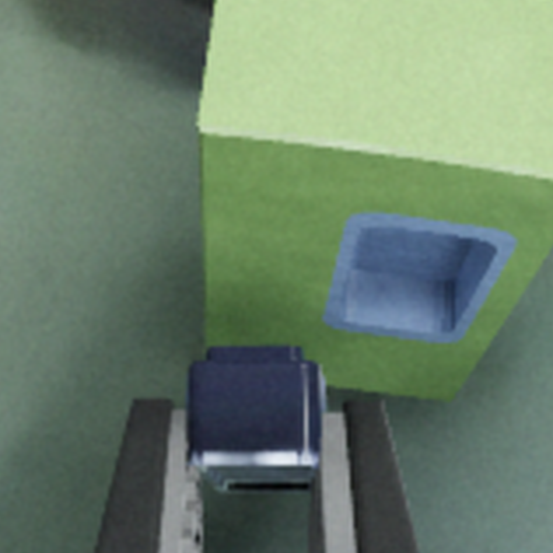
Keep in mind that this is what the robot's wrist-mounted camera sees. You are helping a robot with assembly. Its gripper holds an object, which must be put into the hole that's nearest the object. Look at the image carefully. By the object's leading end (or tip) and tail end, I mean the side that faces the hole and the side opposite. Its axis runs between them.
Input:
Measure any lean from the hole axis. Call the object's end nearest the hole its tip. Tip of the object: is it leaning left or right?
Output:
Left.

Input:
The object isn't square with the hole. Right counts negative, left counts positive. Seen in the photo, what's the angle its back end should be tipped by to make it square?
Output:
6°

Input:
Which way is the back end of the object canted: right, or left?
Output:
It's canted right.

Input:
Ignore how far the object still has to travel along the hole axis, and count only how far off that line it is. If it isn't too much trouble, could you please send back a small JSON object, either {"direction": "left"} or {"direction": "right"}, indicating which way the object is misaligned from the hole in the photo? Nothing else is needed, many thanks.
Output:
{"direction": "left"}

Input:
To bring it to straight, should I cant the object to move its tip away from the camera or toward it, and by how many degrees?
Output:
Tip away from the camera, 7°
